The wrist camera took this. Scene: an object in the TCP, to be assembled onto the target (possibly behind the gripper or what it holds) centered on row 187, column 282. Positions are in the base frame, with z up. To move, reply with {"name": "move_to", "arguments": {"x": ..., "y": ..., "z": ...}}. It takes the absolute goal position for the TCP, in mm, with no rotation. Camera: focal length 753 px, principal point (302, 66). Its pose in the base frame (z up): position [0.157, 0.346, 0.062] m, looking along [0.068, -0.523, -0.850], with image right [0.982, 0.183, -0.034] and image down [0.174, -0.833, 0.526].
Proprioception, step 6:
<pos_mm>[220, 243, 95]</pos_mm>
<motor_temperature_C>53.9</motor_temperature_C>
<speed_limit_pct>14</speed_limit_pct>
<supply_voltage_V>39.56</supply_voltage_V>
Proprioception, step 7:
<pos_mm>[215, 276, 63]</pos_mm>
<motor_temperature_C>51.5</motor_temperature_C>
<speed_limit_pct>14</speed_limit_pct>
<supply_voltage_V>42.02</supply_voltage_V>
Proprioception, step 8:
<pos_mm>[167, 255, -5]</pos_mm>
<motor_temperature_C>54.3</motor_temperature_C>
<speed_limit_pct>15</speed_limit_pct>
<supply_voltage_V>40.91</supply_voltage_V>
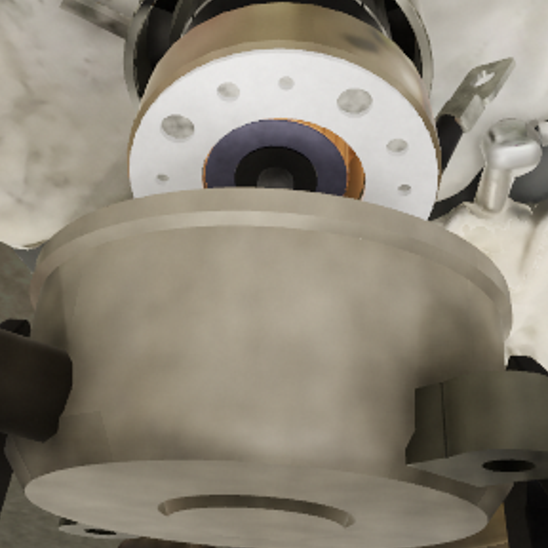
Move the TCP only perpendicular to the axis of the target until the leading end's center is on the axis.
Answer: {"name": "move_to", "arguments": {"x": 166, "y": 261, "z": -5}}
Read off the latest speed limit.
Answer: 15%
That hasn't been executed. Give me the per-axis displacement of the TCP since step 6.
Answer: [-53, 12, -100]
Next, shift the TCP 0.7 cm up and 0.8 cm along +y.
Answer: {"name": "move_to", "arguments": {"x": 167, "y": 263, "z": 2}}
